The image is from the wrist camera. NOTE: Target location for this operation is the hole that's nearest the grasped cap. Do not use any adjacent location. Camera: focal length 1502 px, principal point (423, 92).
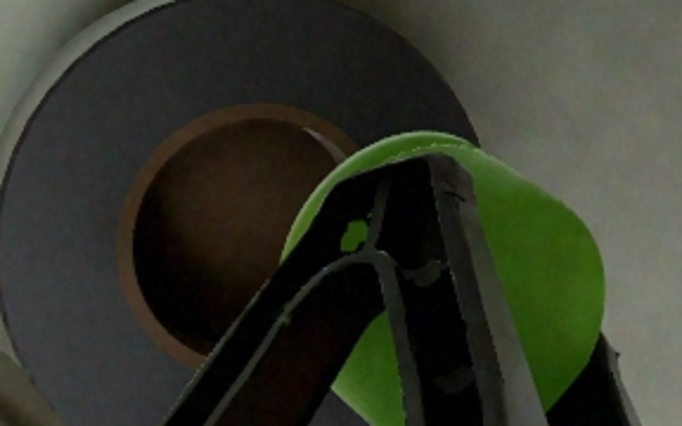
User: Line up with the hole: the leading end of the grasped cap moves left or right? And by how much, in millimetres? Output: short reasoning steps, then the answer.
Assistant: Leading end at (397, 259), hole at (257, 242)
Gap along the axis ≈ 36.0 mm
Pushed straight in, it lands at (313, 208)
Its miss has a component of 56.1 px right
Scale that way ≈ 7.53 px/mm
Offset = 56.1 / 7.53 = 7.5 mm
So: left, 7.5 mm
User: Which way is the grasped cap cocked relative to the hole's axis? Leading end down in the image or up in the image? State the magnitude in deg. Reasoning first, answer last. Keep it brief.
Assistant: Leading end at (397, 259)
10 mm back along its center line: (447, 297)
If it were straight, that would be at (427, 277)
The difference has a component of 23.3 px down in the image
At about 9.63 px/mm, that's 23.3 / 9.63 = 2.4 mm
Its tail end leans asin(2.4 / 10) = 14° that way, so its leading end points up in the image
So: up, 14°
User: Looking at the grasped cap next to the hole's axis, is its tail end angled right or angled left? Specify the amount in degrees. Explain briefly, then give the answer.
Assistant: Leading end at (397, 259)
10 mm back along its center line: (447, 297)
If it were straight, that would be at (427, 277)
The difference has a component of 22.4 px right
At about 9.26 px/mm, that's 22.4 / 9.26 = 2.4 mm
Its tail end leans asin(2.4 / 10) = 14° that way, so its leading end points left
So: right, 14°
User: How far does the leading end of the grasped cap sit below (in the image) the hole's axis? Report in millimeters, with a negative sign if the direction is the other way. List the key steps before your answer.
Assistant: Leading end at (397, 259), hole at (257, 242)
Gap along the axis ≈ 36.0 mm
Pushed straight in, it lands at (313, 208)
Its miss has a component of 30.7 px up in the image
Scale that way ≈ 7.61 px/mm
Offset = 30.7 / 7.61 = 4.0 mm
So: -4.0
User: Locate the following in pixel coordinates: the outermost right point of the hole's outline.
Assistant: (376, 235)
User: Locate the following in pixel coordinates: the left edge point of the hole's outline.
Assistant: (132, 249)
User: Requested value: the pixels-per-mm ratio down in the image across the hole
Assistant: 7.6
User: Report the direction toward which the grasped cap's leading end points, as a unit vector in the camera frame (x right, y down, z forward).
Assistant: [-0.53, -0.31, 0.79]
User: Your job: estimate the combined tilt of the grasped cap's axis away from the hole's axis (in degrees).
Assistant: 20°
